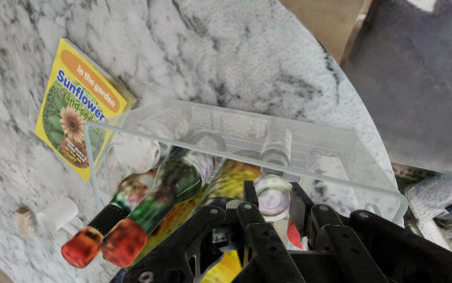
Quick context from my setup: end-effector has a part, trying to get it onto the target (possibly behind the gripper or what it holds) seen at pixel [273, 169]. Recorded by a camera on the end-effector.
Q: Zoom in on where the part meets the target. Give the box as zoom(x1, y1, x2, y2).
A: zoom(230, 130, 330, 230)
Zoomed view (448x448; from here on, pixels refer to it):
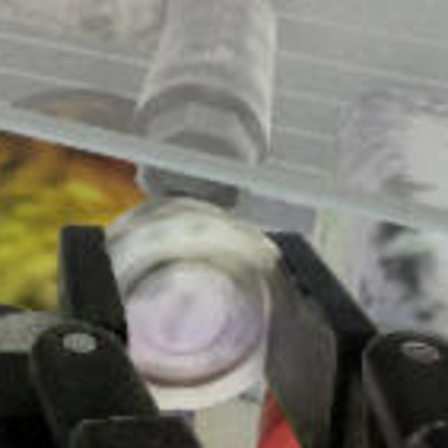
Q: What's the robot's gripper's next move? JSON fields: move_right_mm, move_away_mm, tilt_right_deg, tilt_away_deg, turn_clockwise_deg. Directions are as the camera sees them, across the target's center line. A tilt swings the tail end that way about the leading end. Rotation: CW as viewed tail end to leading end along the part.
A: {"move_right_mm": 0.7, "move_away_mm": 0.8, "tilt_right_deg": -16, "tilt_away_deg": 6, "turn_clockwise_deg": 0}
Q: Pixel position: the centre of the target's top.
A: (194, 175)
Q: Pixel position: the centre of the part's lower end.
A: (170, 272)
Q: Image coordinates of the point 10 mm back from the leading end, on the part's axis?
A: (181, 306)
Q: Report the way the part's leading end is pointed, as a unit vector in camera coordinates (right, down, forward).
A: [0.00, -0.32, 0.95]
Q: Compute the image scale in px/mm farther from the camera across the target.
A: 4.4
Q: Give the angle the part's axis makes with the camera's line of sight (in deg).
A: 33 deg
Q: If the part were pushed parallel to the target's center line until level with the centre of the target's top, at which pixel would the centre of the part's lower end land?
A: (191, 171)
